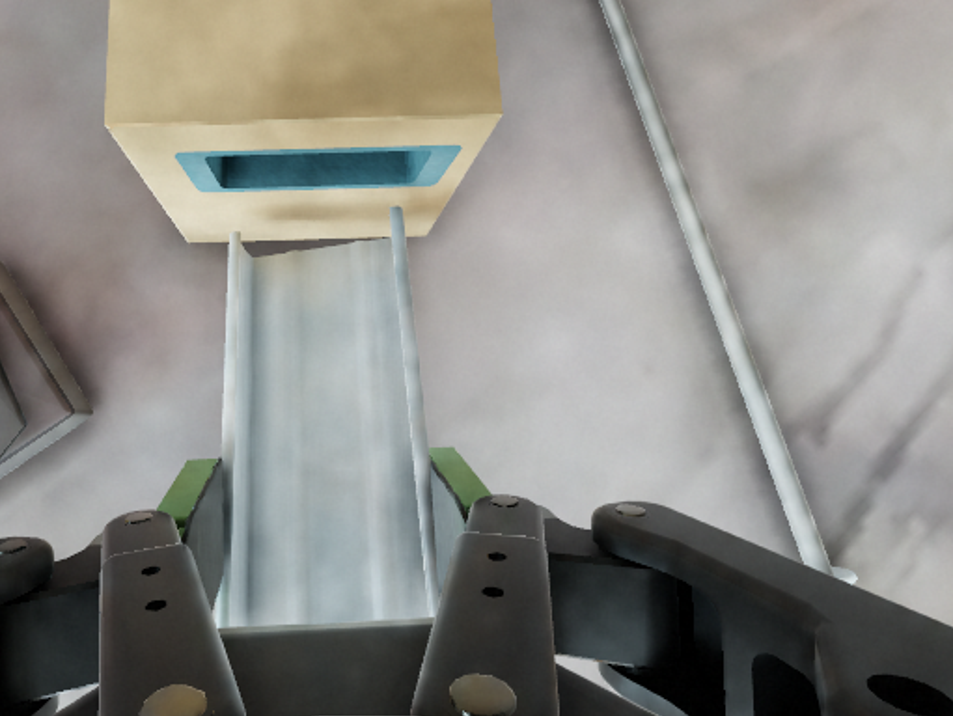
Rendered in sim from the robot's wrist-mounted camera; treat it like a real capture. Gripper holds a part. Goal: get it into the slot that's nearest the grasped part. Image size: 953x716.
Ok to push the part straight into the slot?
Not yet. Swing the part's rear end 14° to the far side, pivoting on its leading end. Twist it 14° clockwise, as seen from its rear end. Shift the part 24.1 mm to the near side. Then guide it straight in.

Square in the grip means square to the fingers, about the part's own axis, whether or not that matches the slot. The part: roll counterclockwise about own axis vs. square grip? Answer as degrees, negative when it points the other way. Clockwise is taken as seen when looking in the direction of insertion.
13

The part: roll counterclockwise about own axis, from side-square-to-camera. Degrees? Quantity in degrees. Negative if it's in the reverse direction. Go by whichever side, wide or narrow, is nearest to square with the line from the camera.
13
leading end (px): [319, 234]
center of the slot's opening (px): [318, 170]
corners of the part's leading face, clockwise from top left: [228, 232], [401, 205], [408, 235], [248, 259]
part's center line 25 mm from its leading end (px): [322, 315]
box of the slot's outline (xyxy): [204, 150, 432, 189]
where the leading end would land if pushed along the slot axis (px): [318, 203]
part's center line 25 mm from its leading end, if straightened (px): [322, 321]
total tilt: 14°
